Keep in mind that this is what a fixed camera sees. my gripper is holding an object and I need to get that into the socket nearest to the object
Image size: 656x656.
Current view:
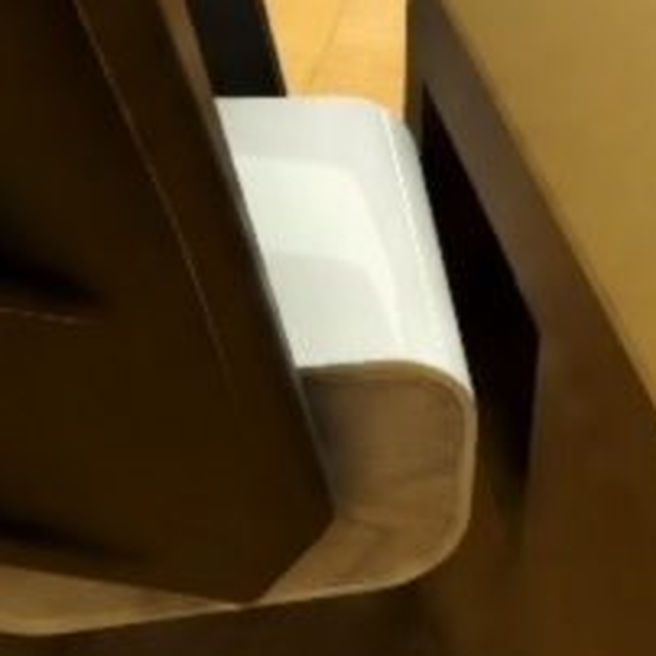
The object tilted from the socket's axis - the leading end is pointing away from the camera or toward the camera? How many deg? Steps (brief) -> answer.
Leading end at [441, 320]
10 mm back along its center line: [335, 328]
If it were straight, that would be at [336, 335]
The difference has a component of 1.0 px away from the camera
At about 1.47 px/mm, that's 1.0 / 1.47 = 0.7 mm
Its back end leans asin(0.7 / 10) = 4° that way, so its leading end points toward the camera
=> Toward, 4 degrees
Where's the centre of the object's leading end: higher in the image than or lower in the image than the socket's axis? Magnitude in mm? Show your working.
Leading end at [441, 320], socket at [468, 308]
Gap along the axis ≈ 2.1 mm
Pushed straight in, it lands at [463, 317]
Its miss has a component of 8.1 px down in the image
Scale that way ≈ 10.24 px/mm
Offset = 8.1 / 10.24 = 0.8 mm
=> Lower, 0.8 mm
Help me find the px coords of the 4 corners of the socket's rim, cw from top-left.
[422, 77], [540, 329], [519, 568], [416, 293]
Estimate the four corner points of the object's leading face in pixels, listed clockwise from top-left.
[418, 122], [481, 384], [467, 551], [411, 272]
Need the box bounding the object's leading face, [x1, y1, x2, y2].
[411, 122, 481, 551]
